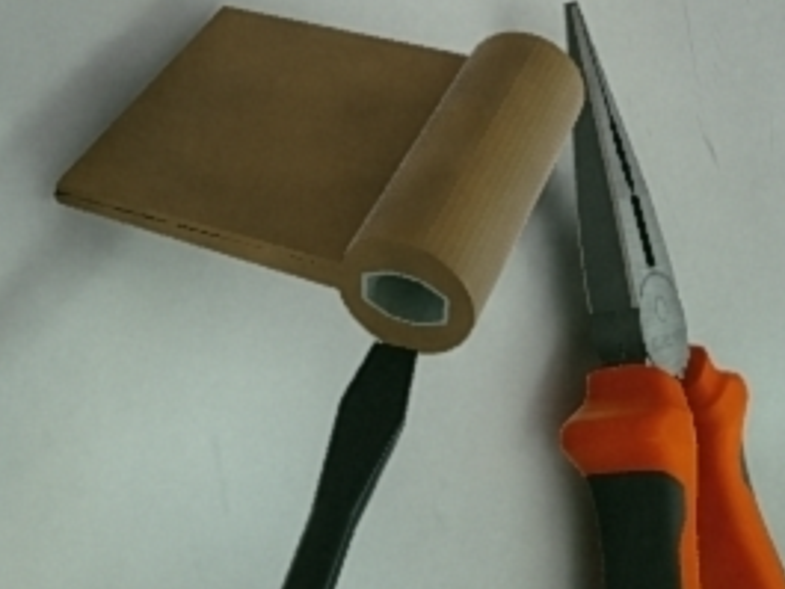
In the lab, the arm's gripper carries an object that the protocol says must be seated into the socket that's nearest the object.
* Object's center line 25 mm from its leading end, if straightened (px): (295, 532)

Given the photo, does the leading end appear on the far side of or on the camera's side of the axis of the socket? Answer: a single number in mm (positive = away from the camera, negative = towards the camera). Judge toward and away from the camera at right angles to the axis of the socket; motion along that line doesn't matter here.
+2

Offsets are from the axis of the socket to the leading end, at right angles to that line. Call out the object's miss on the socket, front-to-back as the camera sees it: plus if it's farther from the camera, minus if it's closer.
+2 mm

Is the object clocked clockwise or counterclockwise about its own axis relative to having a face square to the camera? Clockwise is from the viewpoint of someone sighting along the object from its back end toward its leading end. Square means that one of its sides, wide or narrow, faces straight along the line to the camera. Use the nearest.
Counterclockwise

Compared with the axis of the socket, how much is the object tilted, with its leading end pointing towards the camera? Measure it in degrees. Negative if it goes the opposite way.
0

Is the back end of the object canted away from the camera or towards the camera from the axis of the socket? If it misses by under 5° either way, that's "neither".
neither
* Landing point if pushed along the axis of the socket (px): (413, 315)
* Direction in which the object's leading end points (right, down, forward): [0.28, -0.59, 0.75]
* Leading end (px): (395, 348)

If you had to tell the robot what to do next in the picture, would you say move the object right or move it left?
I'd say move it left.

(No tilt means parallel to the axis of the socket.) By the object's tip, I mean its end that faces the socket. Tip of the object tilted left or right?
Left

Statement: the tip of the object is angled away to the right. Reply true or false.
false
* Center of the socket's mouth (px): (404, 298)
